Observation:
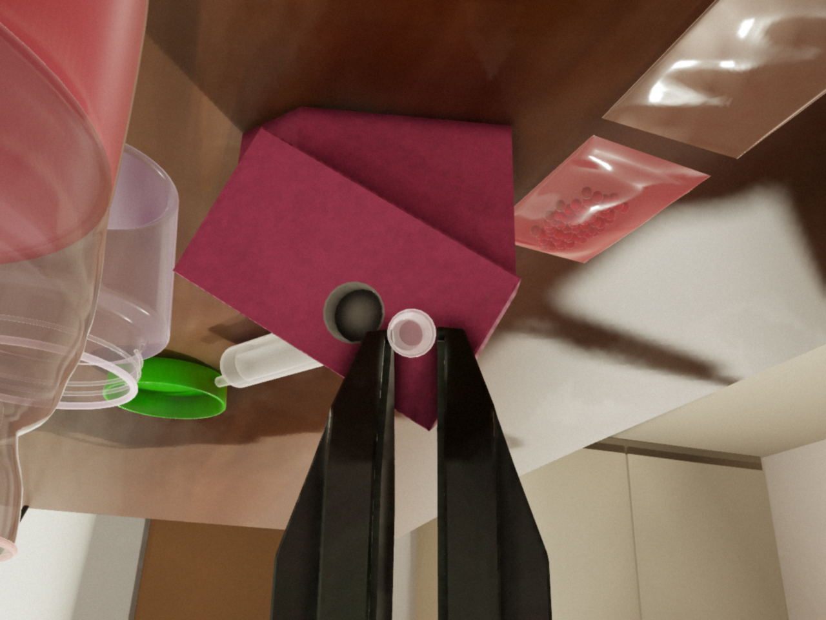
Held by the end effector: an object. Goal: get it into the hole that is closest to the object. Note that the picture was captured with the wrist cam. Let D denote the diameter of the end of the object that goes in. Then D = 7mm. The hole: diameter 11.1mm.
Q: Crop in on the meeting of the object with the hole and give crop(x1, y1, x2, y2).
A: crop(300, 220, 560, 480)
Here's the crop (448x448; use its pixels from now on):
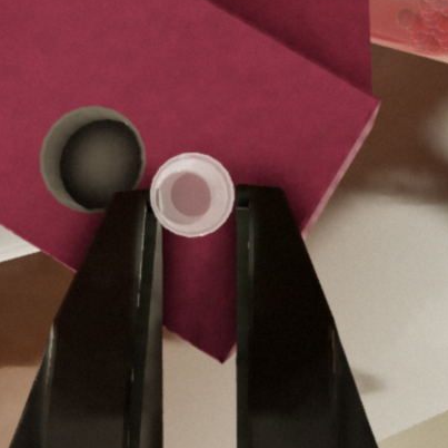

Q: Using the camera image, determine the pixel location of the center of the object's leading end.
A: (184, 197)

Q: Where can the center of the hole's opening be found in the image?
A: (92, 159)

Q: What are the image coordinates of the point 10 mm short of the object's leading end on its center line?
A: (190, 195)

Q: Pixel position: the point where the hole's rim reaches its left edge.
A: (43, 159)

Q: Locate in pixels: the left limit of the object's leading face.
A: (155, 197)

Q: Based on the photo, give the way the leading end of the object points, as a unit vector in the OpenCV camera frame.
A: [-0.07, 0.06, 1.00]

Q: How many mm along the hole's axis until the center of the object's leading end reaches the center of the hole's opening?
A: Hard to tell when looking along the axis: probably 0 to 15 mm. A side view would help.

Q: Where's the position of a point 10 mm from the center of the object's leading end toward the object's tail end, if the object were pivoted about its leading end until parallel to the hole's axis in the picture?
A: (173, 192)

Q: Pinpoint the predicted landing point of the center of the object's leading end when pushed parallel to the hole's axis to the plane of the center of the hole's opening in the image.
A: (185, 198)

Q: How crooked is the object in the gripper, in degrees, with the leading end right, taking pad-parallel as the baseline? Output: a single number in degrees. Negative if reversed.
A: -5

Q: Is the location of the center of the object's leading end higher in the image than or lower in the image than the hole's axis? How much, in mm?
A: Lower, 4.4 mm

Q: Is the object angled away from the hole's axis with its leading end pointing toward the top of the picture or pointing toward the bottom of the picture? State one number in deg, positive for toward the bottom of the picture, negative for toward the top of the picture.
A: -2

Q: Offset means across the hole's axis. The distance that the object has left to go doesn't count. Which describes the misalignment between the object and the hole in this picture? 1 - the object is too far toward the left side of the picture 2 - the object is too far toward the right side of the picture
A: 2

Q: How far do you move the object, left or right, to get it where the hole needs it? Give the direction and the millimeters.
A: 10.5 mm left
